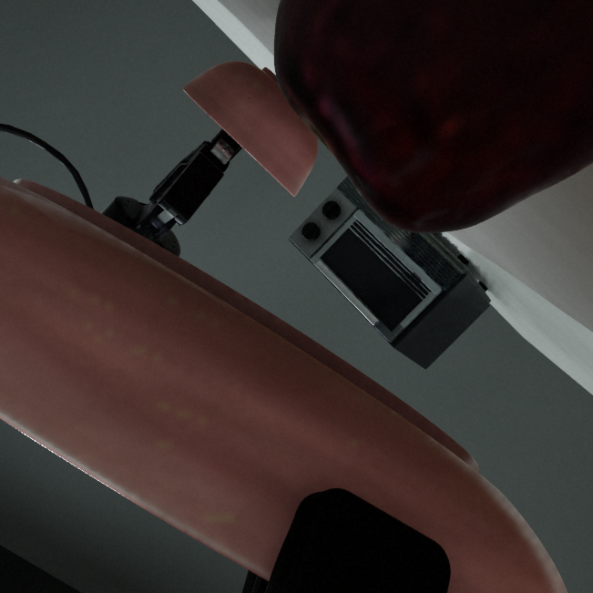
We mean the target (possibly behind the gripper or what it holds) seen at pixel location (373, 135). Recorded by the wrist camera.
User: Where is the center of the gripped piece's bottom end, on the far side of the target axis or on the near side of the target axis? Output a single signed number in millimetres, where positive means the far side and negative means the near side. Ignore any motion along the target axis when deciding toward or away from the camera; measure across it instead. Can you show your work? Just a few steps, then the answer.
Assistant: Leading end at x=250, y=332, target at x=373, y=135
Gap along the axis ≈ 50.8 mm
Pushed straight on, it lands at x=401, y=174
Its miss has a component of 7.8 px to the far side
Scale that way ≈ 0.42 px/mm
Offset = 7.8 / 0.42 = 18.6 mm
Final answer: 18.6

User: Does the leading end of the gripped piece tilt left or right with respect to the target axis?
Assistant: Left

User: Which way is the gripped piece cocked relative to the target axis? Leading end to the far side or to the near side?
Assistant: Far side
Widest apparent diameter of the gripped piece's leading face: 546 px
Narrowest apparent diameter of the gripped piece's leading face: 46 px
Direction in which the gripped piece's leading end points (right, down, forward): [0.52, -0.84, 0.12]
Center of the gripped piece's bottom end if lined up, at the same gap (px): x=206, y=311
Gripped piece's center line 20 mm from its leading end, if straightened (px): x=193, y=392
